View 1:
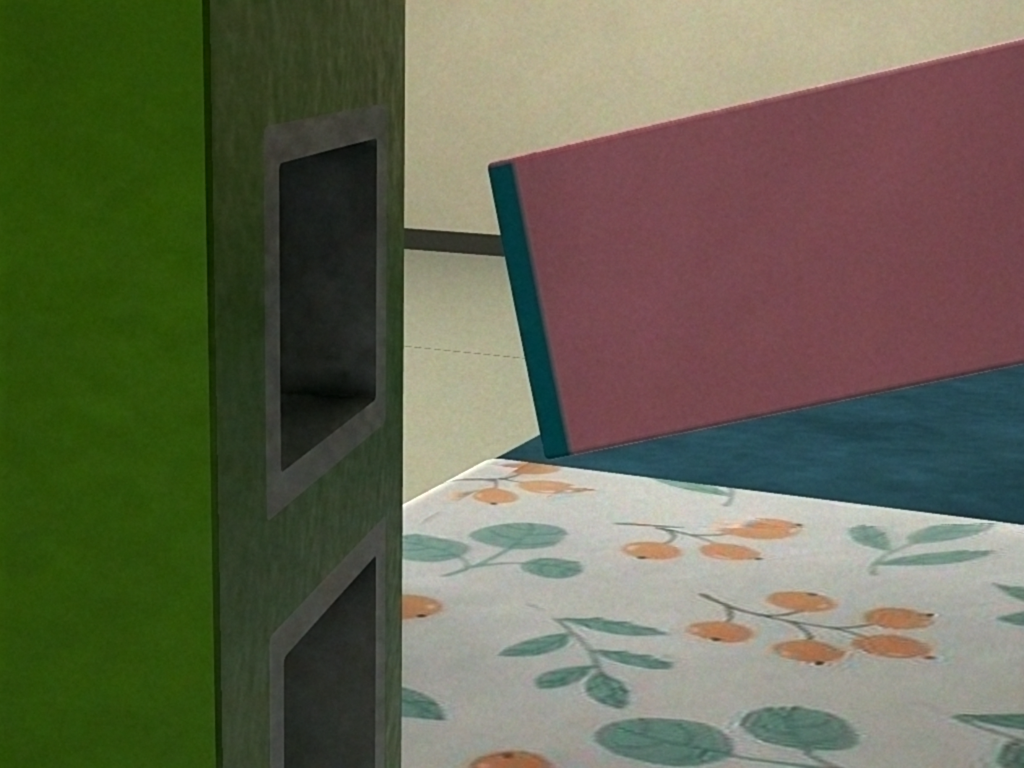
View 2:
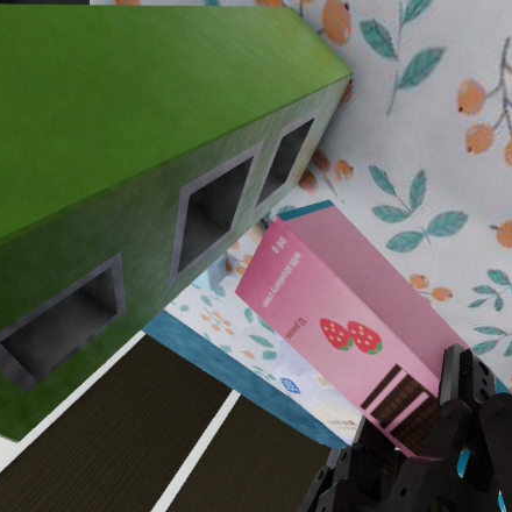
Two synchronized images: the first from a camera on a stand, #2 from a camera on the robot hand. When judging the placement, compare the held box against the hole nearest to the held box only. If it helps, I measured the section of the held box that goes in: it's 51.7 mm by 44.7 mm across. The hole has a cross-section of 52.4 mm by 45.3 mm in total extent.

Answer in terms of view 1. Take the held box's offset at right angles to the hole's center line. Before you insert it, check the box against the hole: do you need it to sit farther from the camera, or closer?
Closer
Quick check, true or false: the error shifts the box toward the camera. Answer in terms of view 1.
False
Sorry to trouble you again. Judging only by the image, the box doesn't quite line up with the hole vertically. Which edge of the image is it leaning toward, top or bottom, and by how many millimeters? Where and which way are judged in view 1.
Bottom, 1.0 mm
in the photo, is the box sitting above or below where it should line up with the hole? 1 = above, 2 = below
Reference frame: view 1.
2
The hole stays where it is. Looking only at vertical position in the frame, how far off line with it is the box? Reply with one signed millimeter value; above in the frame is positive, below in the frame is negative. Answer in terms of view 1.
-1.0 mm
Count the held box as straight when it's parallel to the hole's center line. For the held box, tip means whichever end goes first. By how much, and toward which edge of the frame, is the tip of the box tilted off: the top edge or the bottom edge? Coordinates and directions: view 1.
15° toward the bottom edge
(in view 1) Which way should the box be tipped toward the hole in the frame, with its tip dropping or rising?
rising
